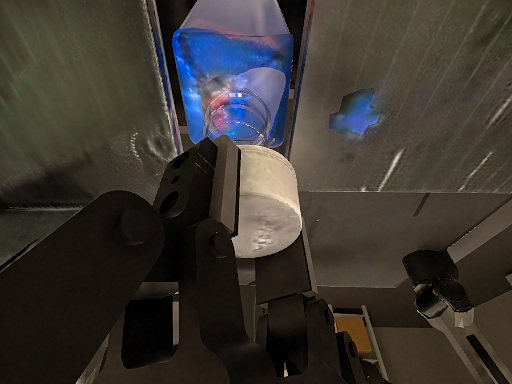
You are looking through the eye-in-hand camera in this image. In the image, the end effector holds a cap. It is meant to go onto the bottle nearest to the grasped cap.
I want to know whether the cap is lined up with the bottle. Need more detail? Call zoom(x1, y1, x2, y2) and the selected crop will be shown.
zoom(130, 60, 370, 300)
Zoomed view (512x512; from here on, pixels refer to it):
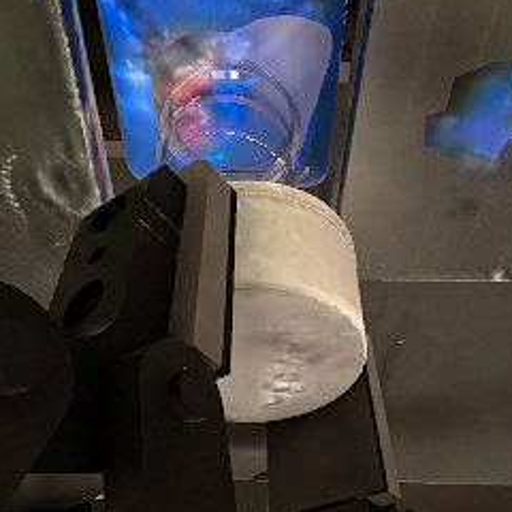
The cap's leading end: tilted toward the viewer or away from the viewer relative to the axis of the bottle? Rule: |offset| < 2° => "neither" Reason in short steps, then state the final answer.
Leading end at (249, 265)
20 mm back along its center line: (250, 349)
If it were straight, that would be at (250, 348)
The difference has a component of 0.7 px away from the viewer
At about 3.56 px/mm, that's 0.7 / 3.56 = 0.2 mm
Its tail end leans asin(0.2 / 20) = 1° that way, so its leading end points toward the viewer
Final answer: neither
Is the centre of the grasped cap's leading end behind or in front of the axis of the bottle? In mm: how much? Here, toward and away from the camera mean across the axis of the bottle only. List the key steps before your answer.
Leading end at (249, 265), bottle at (226, 192)
Gap along the axis ≈ 32.2 mm
Pushed straight on, it lands at (247, 168)
Its miss has a component of 23.8 px toward the viewer
Scale that way ≈ 3.45 px/mm
Offset = 23.8 / 3.45 = 6.9 mm
Final answer: in front, 6.9 mm
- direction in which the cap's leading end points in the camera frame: [-0.03, -0.73, 0.68]
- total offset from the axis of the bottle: 8.6 mm
